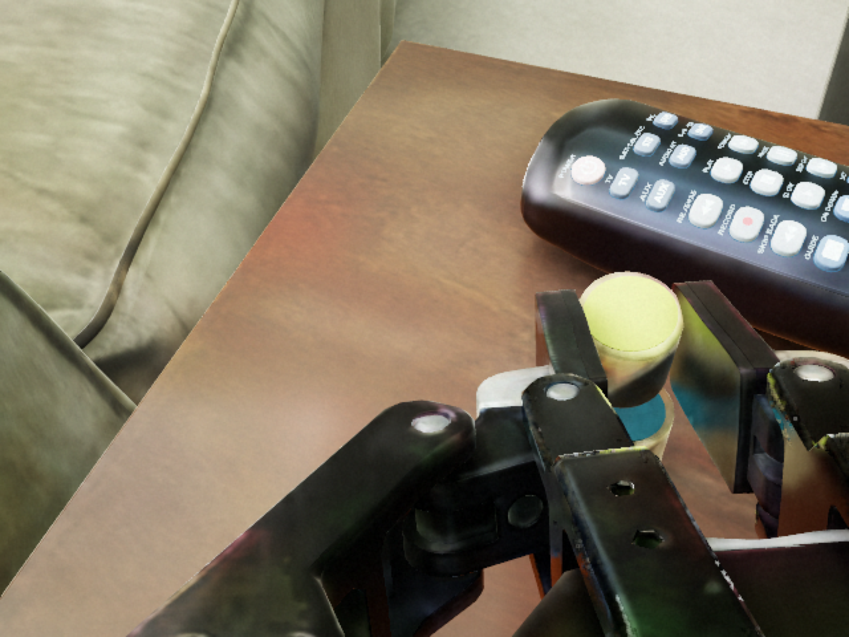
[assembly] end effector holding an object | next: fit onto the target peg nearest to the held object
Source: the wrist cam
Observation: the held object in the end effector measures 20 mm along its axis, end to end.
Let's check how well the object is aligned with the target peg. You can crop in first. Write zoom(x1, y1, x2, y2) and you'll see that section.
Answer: zoom(500, 220, 770, 490)
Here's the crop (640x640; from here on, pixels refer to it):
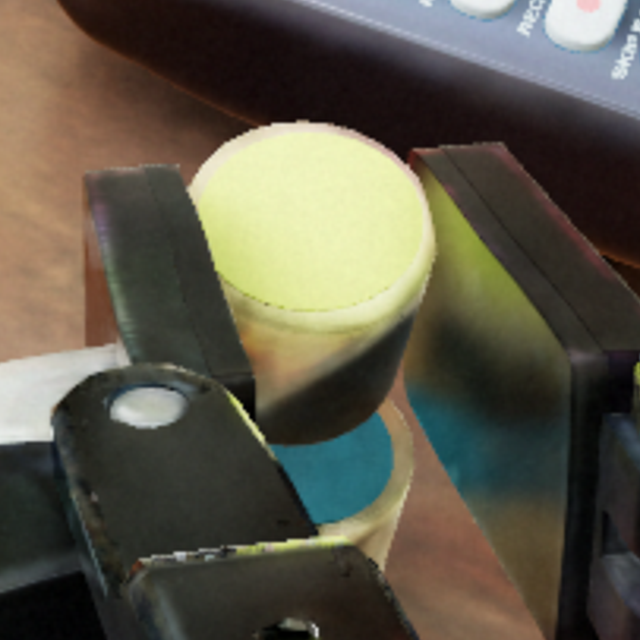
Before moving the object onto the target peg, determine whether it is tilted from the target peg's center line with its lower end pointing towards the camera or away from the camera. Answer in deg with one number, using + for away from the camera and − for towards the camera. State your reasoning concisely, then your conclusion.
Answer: Lower end at x=280, y=348
10 mm back along its center line: x=295, y=284
If it were straight, that would be at x=298, y=266
The difference has a component of 16.4 px towards the camera
At about 9.58 px/mm, that's 16.4 / 9.58 = 1.7 mm
Its rear end leans asin(1.7 / 10) = 10° that way, so its lower end points away from the camera
So: +10
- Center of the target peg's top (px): x=306, y=435
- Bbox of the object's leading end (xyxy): [166, 252, 397, 450]
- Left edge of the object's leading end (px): x=167, y=321
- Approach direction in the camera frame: [0.01, 0.67, 0.74]
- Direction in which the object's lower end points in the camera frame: [0.06, 0.54, 0.84]
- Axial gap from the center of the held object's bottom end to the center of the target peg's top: 9.8 mm
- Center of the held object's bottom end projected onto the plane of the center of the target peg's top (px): x=264, y=423
